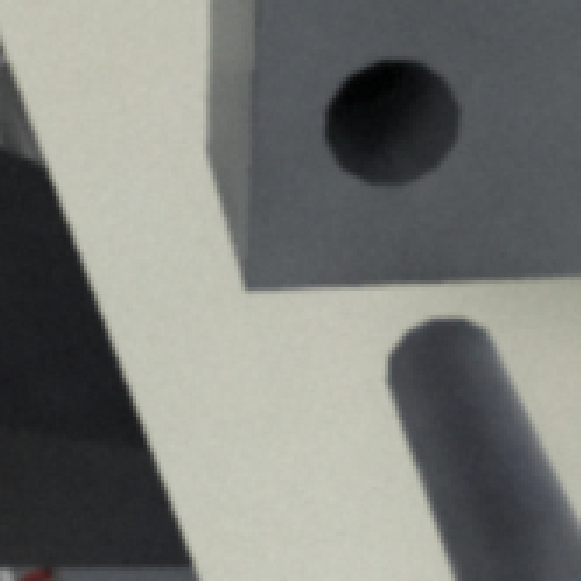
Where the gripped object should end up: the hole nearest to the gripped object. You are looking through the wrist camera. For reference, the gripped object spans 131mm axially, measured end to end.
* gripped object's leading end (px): x=439, y=356
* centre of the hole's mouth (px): x=394, y=124
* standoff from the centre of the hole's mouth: 12.0 mm
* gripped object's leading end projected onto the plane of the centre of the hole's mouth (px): x=409, y=295
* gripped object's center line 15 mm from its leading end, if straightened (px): x=482, y=446
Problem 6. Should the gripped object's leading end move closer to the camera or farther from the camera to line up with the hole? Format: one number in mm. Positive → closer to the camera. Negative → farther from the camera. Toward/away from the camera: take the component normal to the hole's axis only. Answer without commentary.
18.9
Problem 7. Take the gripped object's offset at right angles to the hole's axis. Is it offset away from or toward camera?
Away
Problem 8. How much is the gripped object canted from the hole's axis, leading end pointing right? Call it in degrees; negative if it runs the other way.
2
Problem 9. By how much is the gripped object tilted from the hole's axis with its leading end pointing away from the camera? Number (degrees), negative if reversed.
1
